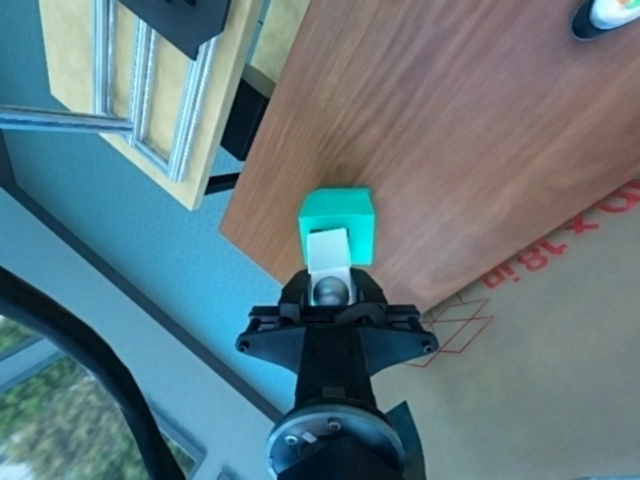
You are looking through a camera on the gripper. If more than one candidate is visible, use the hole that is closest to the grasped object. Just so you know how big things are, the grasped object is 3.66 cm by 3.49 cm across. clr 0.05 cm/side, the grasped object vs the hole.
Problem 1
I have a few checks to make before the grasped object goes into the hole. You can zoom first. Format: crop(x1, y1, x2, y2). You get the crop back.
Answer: crop(260, 180, 390, 310)
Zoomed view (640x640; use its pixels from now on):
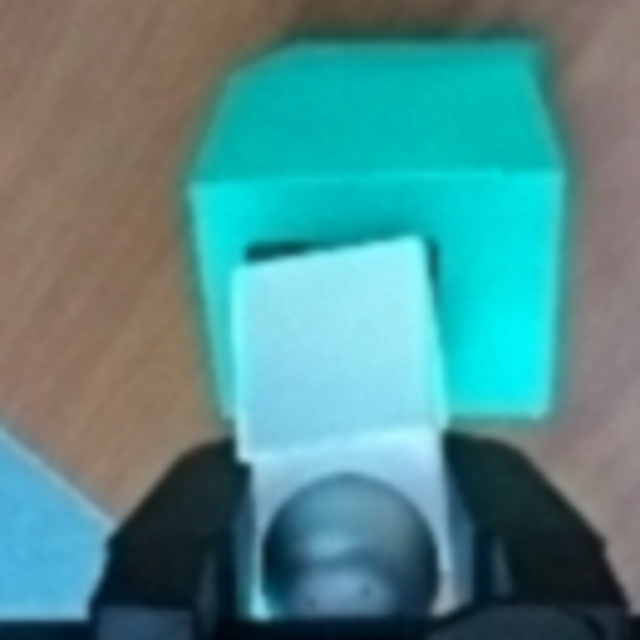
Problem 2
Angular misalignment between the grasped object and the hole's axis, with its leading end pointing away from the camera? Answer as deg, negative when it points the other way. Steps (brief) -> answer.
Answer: If it were straight, the grasped object would be seen about 33° from end-on
It's seen about 31° from end-on
Its tail end leans 33 - 31 = 2° closer to the camera, so its leading end points farther from the camera
Final answer: 2
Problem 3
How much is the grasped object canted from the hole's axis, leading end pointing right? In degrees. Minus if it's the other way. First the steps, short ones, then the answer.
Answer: Leading end at (341, 326)
50 mm back along its center line: (351, 496)
If it were straight, that would be at (327, 505)
The difference has a component of 22.7 px right
At about 6.53 px/mm, that's 22.7 / 6.53 = 3.5 mm
Its tail end leans asin(3.5 / 50) = 4° that way, so its leading end points left
Final answer: -4
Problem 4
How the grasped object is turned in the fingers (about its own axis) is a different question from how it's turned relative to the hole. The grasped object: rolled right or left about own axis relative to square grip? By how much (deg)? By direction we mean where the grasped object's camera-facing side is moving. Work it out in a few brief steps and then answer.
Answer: Across its leading end, its midline runs from (249, 341) to (434, 311)
Square in the fingers, that would run from (247, 329) to (435, 323)
So it's rolled about 8° left
Final answer: left, 8°
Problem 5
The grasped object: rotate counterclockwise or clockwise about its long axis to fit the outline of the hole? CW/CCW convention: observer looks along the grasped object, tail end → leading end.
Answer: clockwise
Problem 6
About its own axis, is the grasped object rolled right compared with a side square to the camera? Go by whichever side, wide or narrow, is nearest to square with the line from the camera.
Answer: no
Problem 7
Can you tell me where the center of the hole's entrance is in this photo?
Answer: (344, 318)
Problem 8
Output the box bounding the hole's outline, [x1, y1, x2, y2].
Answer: [243, 236, 439, 390]
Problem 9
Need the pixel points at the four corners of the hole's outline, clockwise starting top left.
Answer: (243, 243), (438, 236), (439, 388), (261, 390)
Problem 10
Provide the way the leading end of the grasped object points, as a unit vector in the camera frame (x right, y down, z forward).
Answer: [0.01, -0.49, 0.87]
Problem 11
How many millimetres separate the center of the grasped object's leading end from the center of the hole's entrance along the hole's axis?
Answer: 6.1 mm
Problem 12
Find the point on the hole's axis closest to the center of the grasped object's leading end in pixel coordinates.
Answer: (343, 335)
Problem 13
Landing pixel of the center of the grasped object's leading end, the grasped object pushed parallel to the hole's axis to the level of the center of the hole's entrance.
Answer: (342, 309)
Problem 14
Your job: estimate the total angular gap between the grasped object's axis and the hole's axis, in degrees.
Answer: 5°
